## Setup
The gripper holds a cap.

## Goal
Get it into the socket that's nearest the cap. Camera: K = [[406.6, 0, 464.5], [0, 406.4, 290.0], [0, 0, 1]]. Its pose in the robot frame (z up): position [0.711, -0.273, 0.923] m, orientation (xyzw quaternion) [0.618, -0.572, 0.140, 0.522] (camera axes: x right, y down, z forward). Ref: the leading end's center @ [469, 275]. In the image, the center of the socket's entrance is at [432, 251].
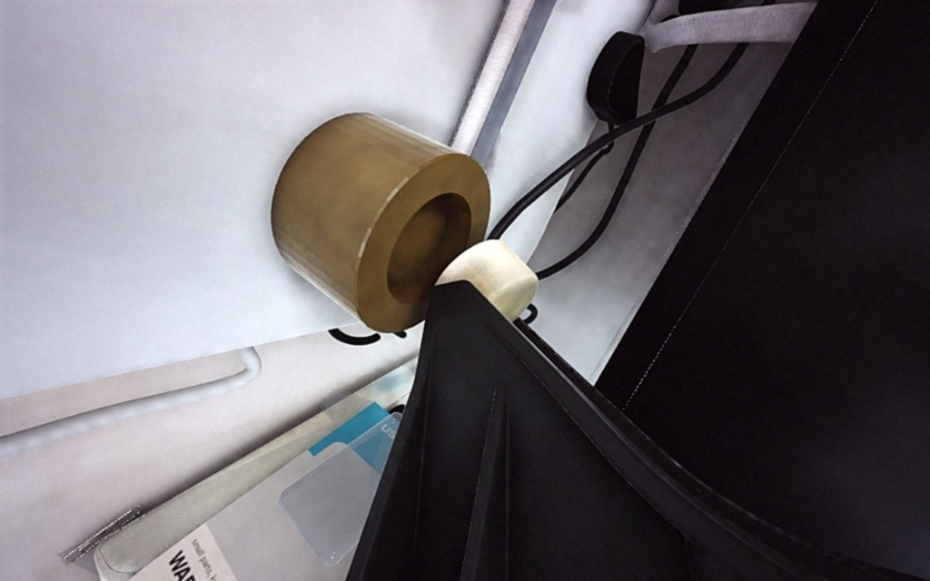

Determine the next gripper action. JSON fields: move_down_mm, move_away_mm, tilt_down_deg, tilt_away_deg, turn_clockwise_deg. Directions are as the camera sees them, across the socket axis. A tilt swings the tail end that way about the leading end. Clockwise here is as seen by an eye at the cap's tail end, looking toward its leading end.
{"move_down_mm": -0.5, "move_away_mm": -18.0, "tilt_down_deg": -16, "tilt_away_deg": 1, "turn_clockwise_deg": 0}
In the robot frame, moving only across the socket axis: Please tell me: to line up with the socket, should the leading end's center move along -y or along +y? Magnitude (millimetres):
+y, 16 mm
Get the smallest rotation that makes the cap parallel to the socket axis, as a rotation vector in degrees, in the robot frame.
[8, 14, 0]
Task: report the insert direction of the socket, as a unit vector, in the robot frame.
[0.00, 0.00, -1.00]
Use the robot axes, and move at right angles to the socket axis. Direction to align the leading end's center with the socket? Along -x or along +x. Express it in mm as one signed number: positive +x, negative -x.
+8
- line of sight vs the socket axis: 59 degrees
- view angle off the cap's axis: 65 degrees
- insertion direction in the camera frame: [-0.77, -0.48, 0.42]
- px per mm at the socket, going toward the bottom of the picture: 3.5
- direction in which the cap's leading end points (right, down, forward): [-0.59, -0.69, 0.41]
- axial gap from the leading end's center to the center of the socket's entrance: 5 mm
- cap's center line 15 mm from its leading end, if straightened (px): [508, 298]
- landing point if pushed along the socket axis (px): [456, 267]
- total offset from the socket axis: 18 mm
